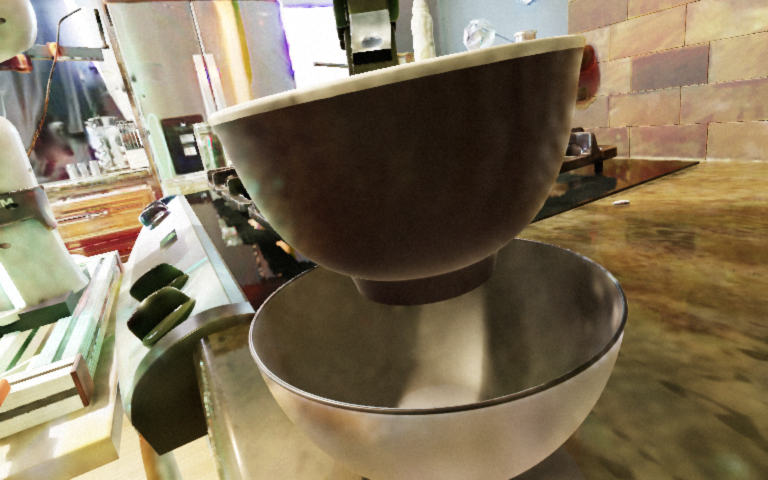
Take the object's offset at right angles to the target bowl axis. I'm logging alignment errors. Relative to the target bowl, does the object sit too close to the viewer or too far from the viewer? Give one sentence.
It sits too far from the viewer.
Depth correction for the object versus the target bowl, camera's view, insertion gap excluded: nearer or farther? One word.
nearer
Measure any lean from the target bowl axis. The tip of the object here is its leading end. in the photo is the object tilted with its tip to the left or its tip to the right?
right
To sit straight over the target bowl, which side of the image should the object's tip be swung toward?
Left
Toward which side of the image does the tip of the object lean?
Right
